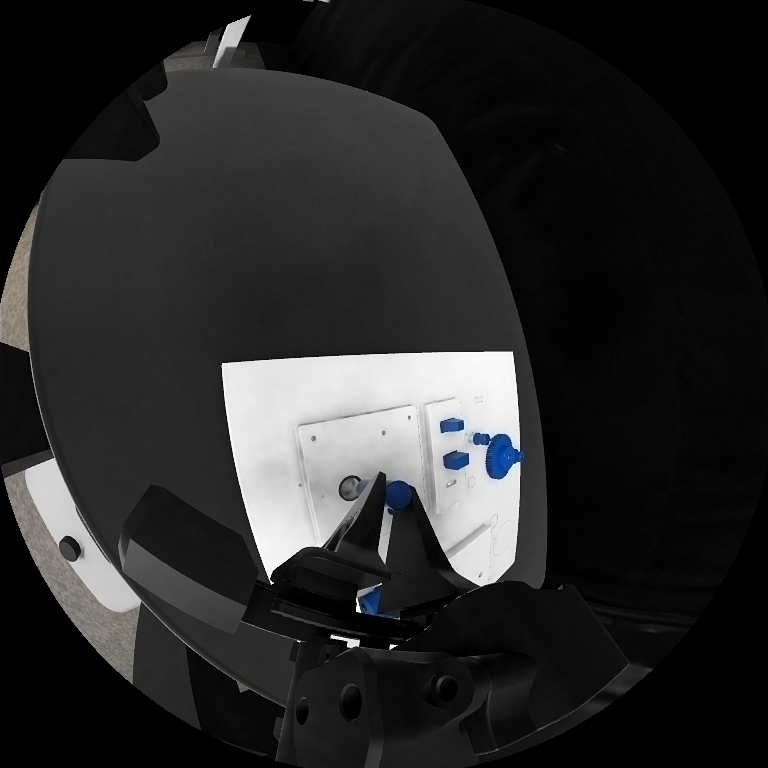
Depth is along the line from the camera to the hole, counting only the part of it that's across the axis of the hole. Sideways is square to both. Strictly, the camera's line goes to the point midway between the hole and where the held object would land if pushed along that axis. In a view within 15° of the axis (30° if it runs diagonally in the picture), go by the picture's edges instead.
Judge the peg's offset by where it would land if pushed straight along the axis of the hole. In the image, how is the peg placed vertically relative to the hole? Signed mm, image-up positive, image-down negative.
+4.5 mm
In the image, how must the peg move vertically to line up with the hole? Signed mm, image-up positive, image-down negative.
-4.5 mm
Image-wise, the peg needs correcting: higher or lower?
Lower
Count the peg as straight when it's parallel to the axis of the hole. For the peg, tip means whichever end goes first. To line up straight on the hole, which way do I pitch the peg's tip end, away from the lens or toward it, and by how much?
Toward the lens, 17°
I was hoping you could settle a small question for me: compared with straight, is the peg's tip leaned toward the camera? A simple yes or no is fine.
No
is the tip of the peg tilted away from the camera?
yes
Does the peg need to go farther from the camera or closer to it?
Farther from the camera, by 5.0 mm.
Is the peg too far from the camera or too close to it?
Too close to the camera, by 5.0 mm.
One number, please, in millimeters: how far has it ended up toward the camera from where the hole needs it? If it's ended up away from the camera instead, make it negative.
+5.0 mm
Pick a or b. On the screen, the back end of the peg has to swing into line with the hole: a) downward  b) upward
a
